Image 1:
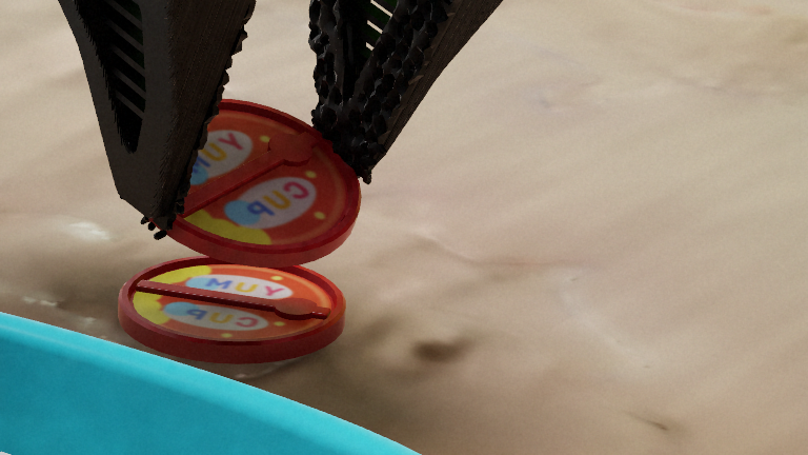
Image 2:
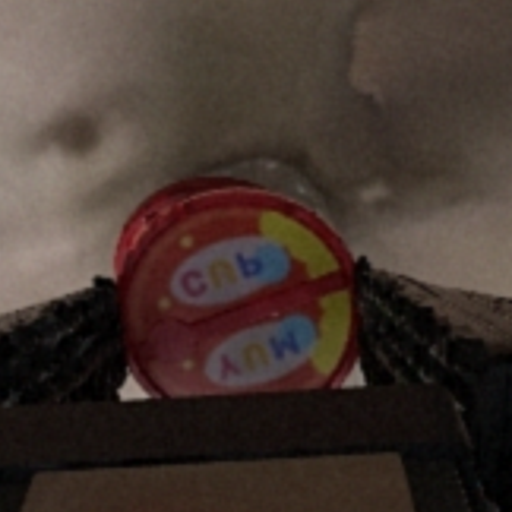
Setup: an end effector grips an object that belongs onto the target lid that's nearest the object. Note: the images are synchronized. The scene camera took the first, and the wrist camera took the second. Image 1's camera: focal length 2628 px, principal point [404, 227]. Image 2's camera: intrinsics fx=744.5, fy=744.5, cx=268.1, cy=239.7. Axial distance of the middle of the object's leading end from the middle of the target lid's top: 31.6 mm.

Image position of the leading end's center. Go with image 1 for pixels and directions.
[241, 187]

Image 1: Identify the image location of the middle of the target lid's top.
[232, 296]

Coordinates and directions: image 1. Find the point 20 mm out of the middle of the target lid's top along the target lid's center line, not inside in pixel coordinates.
[235, 211]

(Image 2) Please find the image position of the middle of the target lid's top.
[215, 274]

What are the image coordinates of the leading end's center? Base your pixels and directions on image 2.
[240, 310]

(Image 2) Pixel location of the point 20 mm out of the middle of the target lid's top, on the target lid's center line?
[211, 327]

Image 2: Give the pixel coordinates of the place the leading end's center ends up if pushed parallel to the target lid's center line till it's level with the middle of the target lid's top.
[243, 226]

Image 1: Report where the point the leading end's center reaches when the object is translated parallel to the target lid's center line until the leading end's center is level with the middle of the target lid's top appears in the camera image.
[236, 325]

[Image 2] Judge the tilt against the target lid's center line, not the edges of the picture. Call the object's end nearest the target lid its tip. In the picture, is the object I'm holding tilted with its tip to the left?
No

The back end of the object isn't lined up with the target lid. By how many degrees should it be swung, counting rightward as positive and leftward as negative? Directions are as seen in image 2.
+2.1°

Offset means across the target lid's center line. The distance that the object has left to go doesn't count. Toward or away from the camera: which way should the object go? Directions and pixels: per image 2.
Away from the camera

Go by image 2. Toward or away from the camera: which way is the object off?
Toward the camera

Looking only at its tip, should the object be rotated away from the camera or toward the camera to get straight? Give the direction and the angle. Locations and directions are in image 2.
Toward the camera, 21.1°

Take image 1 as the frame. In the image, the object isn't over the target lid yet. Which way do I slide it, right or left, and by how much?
Left, 1 mm
